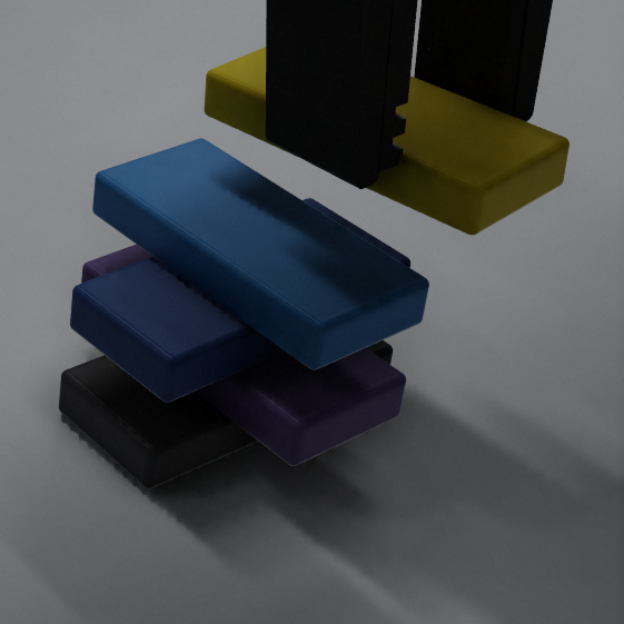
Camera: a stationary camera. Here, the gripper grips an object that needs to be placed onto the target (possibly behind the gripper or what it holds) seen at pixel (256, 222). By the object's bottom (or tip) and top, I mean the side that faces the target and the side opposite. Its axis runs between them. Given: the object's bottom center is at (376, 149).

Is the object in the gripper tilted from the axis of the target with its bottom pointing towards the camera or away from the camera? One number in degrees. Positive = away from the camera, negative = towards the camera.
-0.7
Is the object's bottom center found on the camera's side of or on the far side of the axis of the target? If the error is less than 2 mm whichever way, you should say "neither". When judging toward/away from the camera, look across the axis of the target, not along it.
Far side
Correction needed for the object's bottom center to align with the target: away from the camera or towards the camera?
Towards
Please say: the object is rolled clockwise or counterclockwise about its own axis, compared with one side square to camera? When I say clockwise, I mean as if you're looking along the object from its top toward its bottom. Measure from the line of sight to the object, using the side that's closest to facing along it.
Clockwise
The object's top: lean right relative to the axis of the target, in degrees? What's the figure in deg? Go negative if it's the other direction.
-2.9
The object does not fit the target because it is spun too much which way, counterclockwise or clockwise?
counterclockwise
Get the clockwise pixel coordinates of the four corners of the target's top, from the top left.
(90, 169), (202, 133), (436, 279), (320, 328)
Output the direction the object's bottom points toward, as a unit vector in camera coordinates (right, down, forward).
[-0.02, 0.89, 0.45]
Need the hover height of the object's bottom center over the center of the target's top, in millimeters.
9.6
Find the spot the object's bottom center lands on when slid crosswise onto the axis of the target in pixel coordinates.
(265, 157)
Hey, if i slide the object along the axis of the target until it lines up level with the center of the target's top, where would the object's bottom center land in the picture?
(365, 214)
